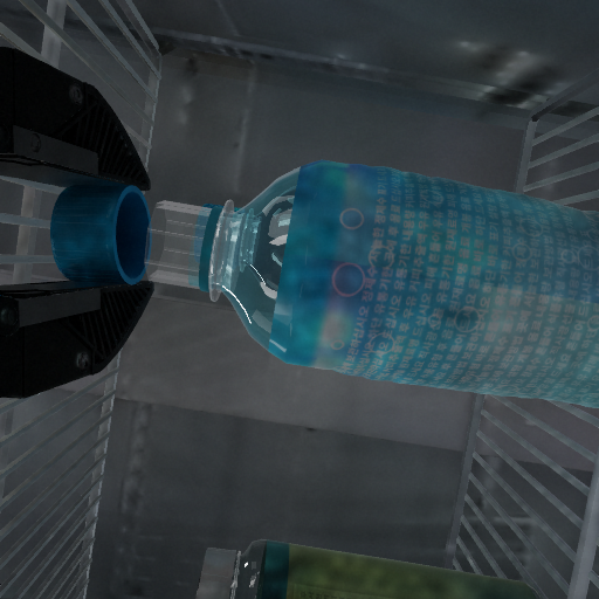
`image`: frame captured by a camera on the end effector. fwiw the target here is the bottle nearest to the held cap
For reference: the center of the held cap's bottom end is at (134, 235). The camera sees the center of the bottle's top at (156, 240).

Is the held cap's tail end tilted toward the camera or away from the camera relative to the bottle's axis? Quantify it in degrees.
away, 5.8°
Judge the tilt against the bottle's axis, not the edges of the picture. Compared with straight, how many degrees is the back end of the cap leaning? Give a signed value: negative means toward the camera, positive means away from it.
+5.8°
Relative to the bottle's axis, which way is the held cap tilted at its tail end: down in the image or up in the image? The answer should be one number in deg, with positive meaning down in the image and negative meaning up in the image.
7.7
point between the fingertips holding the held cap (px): (116, 235)
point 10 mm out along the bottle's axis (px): (124, 234)
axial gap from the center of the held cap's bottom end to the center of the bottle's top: 7.9 mm
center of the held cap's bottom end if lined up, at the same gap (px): (131, 236)
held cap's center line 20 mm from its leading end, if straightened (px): (71, 225)
